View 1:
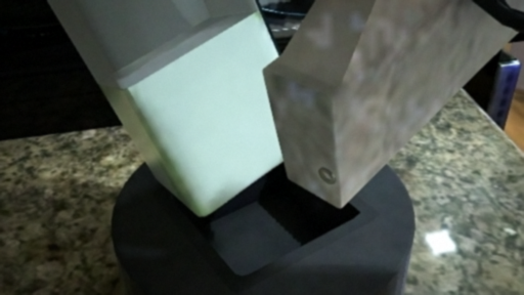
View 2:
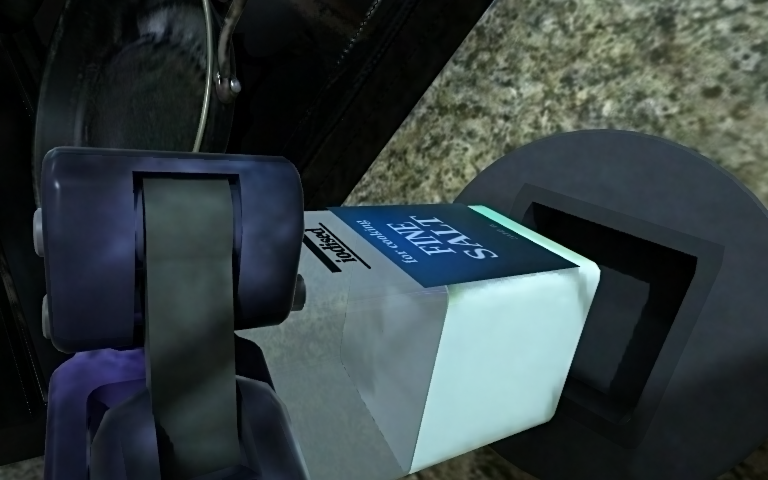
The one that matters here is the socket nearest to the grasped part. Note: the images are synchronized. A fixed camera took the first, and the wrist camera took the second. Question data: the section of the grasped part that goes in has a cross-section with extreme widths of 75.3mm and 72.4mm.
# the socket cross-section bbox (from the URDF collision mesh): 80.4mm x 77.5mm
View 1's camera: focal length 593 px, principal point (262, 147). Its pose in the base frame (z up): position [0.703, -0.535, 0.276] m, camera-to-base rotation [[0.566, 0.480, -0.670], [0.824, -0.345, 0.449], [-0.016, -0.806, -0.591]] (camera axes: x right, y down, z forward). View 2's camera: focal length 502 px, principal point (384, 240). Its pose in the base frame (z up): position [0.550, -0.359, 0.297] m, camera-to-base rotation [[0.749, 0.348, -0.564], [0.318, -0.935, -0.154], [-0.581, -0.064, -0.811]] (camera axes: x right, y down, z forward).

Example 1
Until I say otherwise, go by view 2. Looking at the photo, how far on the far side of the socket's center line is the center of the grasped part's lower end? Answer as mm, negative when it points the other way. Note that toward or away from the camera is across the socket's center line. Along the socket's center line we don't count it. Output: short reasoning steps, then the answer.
View 2: leading end at (515, 306), socket at (574, 307)
View 1: leading end at (232, 160), socket at (262, 203)
Let g be the gap along the axis, d the offset away from view 2's camera, and s the offset downward in view 2
s ≈ -4.2 mm
In view 2 it looks 24.7 mm out along the axis: 0.26 g + 0.96 d + 0.03 s = 24.7
In view 1 it looks 24.0 mm out along the axis: 0.75 g + 0.27 d - 0.61 s = 24.0
Solving: g = 21.4 mm, d = 20.1 mm
Answer: 20.1
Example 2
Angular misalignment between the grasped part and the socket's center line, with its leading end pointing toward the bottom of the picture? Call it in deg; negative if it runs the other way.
-2
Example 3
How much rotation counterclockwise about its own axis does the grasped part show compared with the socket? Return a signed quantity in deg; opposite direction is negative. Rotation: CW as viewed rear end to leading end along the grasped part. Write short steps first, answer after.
Across its leading end, its midline runs from (496, 373) to (536, 230)
Matched to the socket, that would run from (498, 375) to (533, 229)
So it's rolled about 2° clockwise
Answer: -2
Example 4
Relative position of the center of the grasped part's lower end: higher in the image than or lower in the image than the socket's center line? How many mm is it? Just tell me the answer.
4.2 mm higher
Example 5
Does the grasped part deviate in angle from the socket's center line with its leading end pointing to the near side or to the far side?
near side
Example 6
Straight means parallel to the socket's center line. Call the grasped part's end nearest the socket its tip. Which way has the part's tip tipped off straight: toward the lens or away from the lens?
Toward the lens, by 24°.
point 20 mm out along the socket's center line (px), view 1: (262, 175)
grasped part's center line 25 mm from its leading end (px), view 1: (212, 123)
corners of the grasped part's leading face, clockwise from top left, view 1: (156, 180), (255, 113), (318, 138), (202, 221)
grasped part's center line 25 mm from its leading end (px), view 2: (473, 314)
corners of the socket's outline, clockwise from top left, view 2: (529, 200), (702, 257), (625, 429), (473, 346)
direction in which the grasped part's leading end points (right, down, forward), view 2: [0.85, -0.06, 0.52]
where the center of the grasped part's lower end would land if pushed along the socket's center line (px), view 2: (531, 304)
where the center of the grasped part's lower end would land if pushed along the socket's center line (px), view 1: (233, 190)
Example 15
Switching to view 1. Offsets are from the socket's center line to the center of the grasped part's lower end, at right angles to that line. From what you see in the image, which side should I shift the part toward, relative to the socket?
The right
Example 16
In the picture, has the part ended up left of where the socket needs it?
Yes
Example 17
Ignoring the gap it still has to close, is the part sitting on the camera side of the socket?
No
